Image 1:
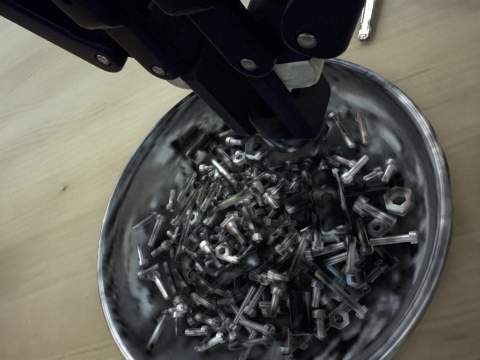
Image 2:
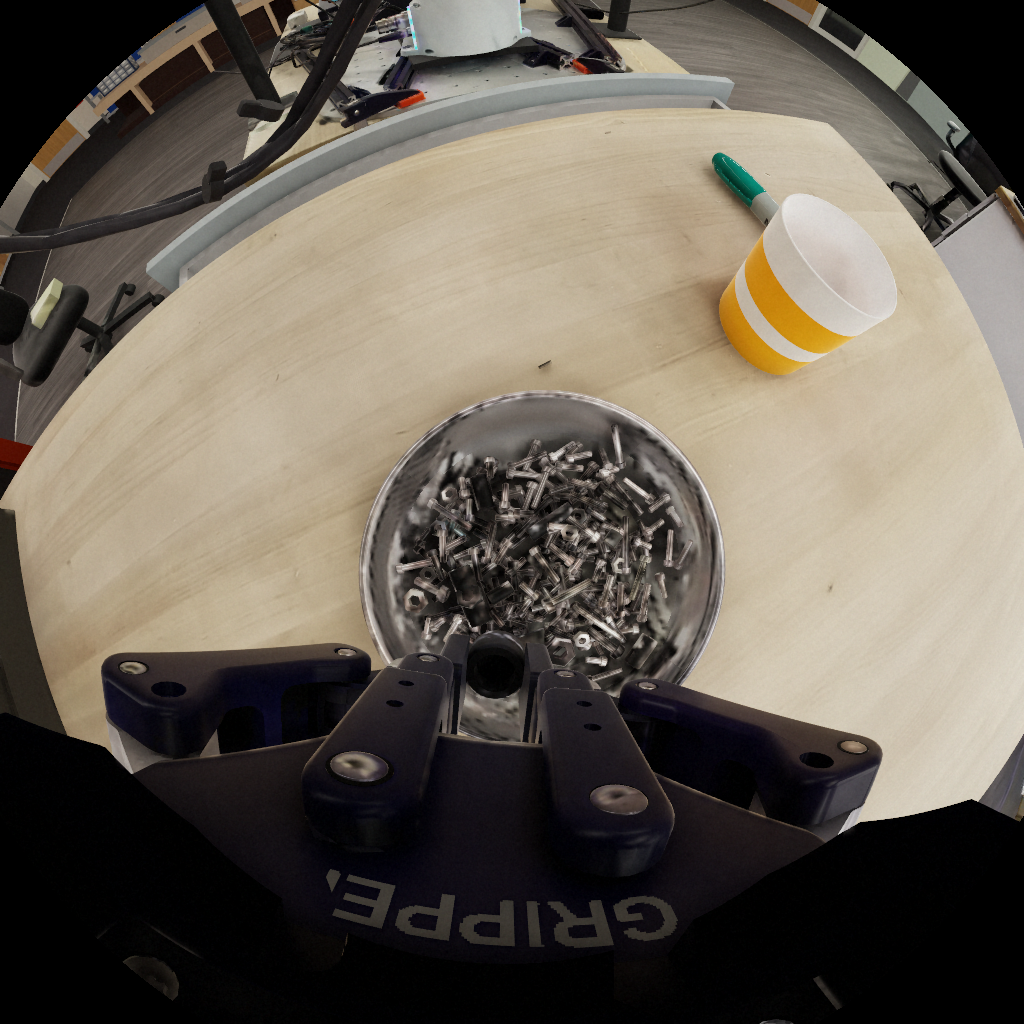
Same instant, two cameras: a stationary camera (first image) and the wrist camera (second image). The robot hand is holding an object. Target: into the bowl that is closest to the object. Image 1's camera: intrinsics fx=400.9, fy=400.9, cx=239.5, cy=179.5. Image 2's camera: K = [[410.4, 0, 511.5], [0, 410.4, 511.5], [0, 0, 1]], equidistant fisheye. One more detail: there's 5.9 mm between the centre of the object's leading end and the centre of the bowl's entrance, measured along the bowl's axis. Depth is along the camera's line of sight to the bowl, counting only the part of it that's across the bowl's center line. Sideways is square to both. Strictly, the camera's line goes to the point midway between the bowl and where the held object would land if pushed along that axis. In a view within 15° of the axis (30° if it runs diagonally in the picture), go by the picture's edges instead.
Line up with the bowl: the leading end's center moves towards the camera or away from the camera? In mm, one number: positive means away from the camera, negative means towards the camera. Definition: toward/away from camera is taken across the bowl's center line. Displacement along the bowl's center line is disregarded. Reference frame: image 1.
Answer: -4.4
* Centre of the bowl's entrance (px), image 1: (238, 205)
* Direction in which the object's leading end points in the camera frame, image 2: [0.02, 0.02, 1.00]
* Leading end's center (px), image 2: (497, 656)
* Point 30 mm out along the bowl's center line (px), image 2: (554, 583)
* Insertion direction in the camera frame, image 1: [0.46, 0.41, 0.78]
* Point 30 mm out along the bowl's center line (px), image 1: (195, 171)
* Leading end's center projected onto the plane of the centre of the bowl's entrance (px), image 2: (498, 652)
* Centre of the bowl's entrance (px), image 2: (547, 575)
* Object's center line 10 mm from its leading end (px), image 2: (495, 666)
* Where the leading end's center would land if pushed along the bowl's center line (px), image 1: (296, 137)
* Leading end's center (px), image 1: (290, 129)
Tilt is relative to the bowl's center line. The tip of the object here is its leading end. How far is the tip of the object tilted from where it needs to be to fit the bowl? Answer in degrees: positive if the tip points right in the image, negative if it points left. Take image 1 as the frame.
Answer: -3°
